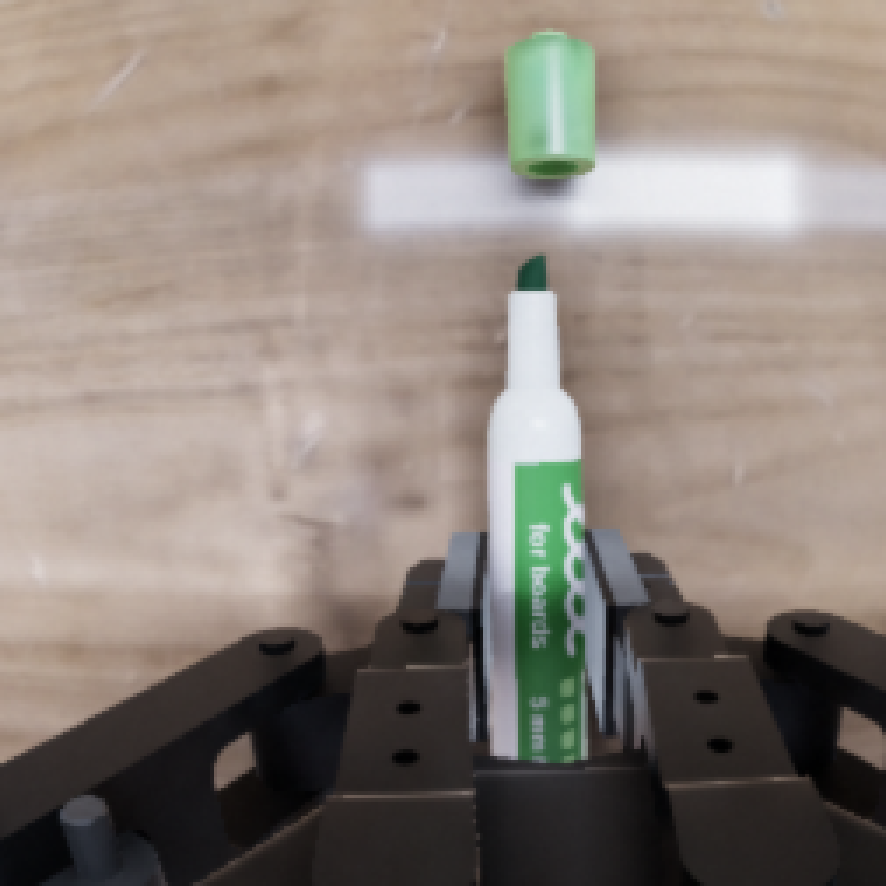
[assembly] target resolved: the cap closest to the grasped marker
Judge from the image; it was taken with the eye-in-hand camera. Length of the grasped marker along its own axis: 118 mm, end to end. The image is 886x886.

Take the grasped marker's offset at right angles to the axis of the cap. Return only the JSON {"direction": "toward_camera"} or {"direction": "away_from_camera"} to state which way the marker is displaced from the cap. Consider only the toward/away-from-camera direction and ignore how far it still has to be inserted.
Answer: {"direction": "toward_camera"}
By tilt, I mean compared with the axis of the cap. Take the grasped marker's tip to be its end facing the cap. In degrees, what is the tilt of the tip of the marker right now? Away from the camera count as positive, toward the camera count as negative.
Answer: -3°
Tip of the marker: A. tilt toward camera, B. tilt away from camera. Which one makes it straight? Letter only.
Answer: B
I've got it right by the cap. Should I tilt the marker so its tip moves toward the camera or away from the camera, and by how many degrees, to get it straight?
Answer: Tip away from the camera, 3°
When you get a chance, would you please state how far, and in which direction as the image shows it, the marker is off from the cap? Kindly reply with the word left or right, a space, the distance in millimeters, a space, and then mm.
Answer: left 3.4 mm
